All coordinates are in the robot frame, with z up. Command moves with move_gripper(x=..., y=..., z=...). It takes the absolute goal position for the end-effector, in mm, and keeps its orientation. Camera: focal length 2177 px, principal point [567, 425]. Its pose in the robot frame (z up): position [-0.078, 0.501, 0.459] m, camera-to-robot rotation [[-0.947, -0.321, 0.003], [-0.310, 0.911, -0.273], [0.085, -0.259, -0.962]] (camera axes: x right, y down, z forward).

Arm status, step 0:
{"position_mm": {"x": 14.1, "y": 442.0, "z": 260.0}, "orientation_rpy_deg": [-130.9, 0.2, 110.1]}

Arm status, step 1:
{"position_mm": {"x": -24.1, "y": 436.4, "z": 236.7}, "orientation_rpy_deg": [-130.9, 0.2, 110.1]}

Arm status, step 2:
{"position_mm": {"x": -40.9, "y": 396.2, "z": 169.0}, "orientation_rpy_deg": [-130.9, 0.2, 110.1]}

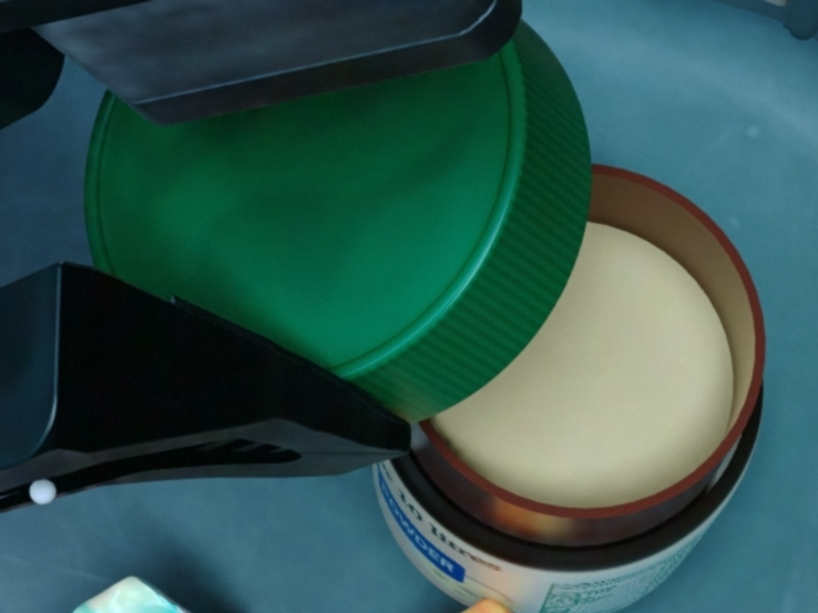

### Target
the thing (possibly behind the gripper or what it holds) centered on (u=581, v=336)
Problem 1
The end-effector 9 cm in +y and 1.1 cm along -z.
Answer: move_gripper(x=-40.9, y=486.2, z=158.0)

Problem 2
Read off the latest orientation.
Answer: [-130.9, 0.2, 110.1]

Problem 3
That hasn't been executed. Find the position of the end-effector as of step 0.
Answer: {"x": 14.1, "y": 442.0, "z": 260.0}

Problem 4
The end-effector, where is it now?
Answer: {"x": -40.9, "y": 396.2, "z": 169.0}
